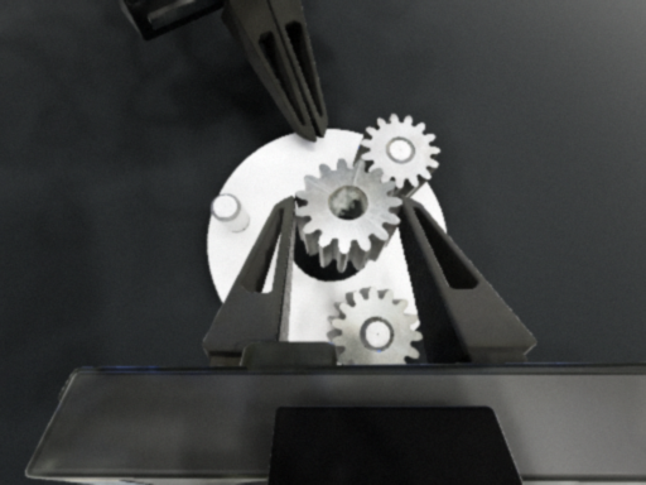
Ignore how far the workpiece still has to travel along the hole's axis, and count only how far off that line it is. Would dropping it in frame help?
No

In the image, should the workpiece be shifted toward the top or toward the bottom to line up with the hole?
Toward the top

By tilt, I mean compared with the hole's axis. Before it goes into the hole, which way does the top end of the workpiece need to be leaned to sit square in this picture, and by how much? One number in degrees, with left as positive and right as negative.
-5°

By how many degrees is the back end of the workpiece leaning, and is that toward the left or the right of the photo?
5°, toward the left.

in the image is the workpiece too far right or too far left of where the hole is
too far right

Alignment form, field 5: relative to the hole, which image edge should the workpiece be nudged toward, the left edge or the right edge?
Left edge

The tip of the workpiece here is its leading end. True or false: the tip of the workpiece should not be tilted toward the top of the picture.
False

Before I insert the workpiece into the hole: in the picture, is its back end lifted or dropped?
Lifted

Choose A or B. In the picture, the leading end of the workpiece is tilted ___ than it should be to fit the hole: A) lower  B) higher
A
